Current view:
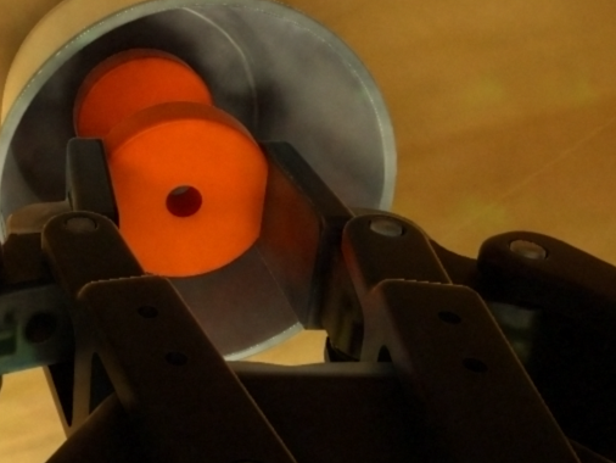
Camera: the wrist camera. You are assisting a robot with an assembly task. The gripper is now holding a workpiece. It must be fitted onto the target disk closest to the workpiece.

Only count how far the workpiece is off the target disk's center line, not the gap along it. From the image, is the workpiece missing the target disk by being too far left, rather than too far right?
Yes
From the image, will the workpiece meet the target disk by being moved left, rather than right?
No
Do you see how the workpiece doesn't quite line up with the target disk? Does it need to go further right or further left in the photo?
It needs to go further right.
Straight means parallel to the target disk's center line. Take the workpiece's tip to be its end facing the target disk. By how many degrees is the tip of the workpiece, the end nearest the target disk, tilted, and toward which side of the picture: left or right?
4° to the right
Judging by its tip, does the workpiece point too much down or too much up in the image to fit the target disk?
up
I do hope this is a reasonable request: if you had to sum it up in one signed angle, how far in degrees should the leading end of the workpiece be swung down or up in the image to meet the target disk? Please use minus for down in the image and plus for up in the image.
-4°
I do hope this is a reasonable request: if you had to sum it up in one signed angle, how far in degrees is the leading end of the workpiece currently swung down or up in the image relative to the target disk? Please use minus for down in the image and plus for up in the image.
+4°
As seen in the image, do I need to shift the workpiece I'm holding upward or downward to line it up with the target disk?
downward
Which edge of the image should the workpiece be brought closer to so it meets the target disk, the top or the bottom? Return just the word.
bottom
